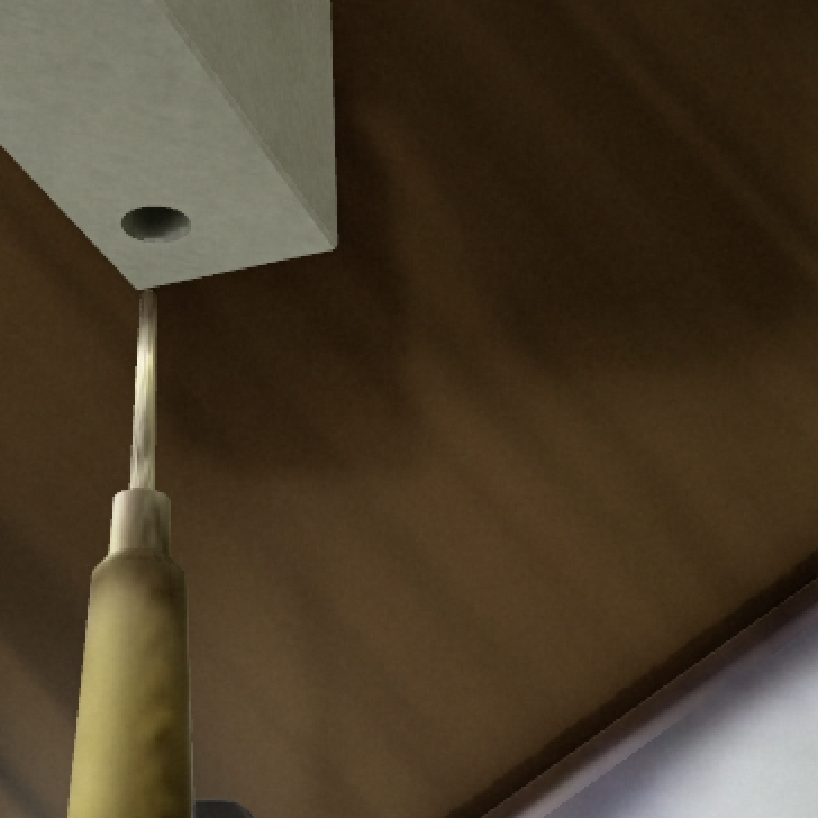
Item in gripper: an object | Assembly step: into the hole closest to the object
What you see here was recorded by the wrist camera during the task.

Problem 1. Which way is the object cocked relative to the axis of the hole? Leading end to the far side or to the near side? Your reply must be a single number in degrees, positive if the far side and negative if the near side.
-1

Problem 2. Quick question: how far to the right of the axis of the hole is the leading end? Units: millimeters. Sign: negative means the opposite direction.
-0.4

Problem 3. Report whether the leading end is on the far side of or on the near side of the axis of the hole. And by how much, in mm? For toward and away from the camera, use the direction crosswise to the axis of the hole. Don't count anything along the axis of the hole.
Near side, 5.5 mm

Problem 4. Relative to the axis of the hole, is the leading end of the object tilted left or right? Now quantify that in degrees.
0°
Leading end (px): [149, 288]
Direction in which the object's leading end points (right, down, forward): [0.04, -0.90, 0.43]
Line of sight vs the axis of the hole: 59°
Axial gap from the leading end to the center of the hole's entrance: 8.8 mm
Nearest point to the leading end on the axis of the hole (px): [154, 323]
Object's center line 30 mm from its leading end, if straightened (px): [139, 684]
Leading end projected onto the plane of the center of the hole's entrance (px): [151, 186]
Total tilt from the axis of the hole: 1°
